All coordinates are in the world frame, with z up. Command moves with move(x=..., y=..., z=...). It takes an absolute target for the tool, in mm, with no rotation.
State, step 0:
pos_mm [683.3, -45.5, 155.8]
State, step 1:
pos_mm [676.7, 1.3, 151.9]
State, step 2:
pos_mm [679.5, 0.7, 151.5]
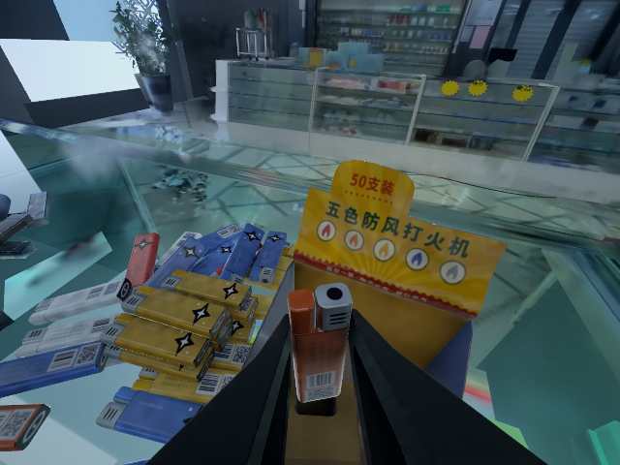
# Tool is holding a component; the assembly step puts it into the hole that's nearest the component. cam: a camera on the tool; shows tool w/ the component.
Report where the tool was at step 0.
[683.3, -45.5, 155.8]
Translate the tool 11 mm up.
move(x=679.5, y=0.7, z=162.5)
